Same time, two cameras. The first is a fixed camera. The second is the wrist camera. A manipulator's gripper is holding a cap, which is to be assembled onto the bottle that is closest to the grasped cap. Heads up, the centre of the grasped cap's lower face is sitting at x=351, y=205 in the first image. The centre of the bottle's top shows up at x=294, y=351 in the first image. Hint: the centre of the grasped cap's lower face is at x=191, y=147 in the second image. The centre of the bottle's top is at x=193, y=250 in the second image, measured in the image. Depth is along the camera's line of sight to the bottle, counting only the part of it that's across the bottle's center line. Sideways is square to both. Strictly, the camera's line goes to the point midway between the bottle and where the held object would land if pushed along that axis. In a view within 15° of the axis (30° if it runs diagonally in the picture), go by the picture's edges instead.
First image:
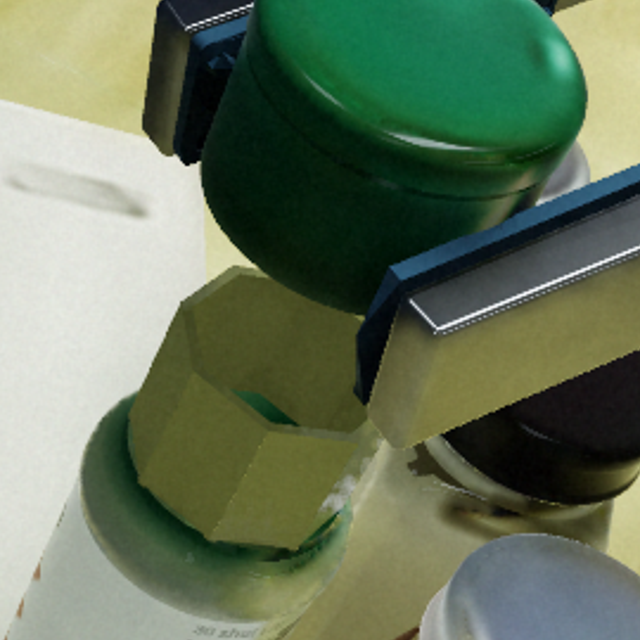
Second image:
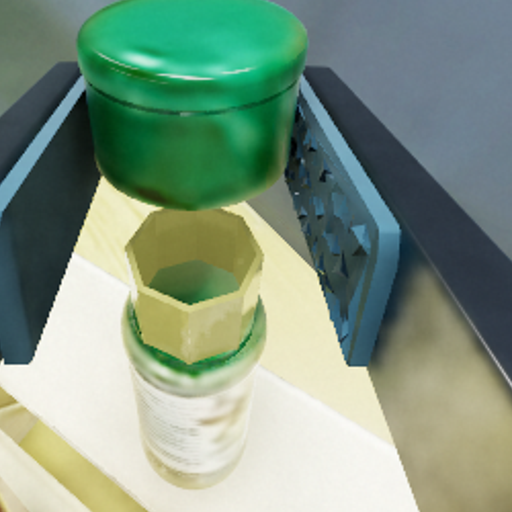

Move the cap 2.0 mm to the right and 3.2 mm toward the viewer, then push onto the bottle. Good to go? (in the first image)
No. That move goes the wrong way. Tilt the cap's top 2.5° to the right and 2.8° away from the viewer, pivoting on its leading end. Move the cap 2.0 mm to the right and 3.2 mm away from the viewer. Then push it straight on.
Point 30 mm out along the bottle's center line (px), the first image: x=396, y=160
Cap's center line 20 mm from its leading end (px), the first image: x=417, y=62
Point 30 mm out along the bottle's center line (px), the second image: x=192, y=136
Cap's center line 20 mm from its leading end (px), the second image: x=191, y=42
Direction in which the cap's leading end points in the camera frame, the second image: [0.01, 0.79, 0.61]
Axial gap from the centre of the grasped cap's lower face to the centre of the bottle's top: 24.4 mm
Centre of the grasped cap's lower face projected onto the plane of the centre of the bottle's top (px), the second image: x=192, y=236
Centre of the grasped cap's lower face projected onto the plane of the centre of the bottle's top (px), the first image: x=271, y=359
